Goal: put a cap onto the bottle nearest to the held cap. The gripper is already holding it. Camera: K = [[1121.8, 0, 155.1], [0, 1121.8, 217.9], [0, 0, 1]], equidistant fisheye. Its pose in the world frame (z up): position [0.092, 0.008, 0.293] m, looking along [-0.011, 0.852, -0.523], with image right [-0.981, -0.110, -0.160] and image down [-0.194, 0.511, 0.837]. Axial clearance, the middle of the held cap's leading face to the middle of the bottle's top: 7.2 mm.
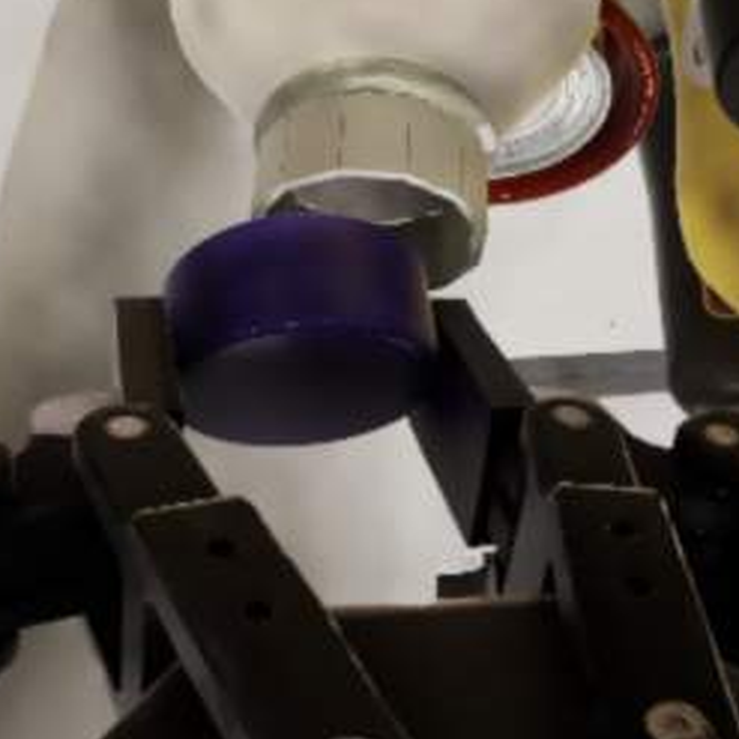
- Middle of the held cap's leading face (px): (291, 289)
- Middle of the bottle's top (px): (367, 240)
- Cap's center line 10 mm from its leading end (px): (297, 347)
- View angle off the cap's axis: 60 degrees
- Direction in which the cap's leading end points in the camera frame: [-0.03, -0.83, 0.56]
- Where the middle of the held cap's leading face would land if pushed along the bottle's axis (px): (296, 248)
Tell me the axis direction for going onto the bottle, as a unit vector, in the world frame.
[0.00, 0.00, -1.00]
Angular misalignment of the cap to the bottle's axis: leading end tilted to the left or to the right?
Left
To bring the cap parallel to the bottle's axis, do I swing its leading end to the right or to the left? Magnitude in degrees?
11 degrees right
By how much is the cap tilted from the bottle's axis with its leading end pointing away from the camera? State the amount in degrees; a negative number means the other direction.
1
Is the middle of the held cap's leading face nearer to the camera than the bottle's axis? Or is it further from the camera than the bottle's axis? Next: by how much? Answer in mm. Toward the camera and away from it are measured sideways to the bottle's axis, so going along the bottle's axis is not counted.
4.3 mm further
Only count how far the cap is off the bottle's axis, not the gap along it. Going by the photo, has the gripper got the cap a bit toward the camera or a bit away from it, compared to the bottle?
A bit away from the camera, 4.3 mm.
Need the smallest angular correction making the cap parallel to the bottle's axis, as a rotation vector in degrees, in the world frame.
[-3, 10, 0]
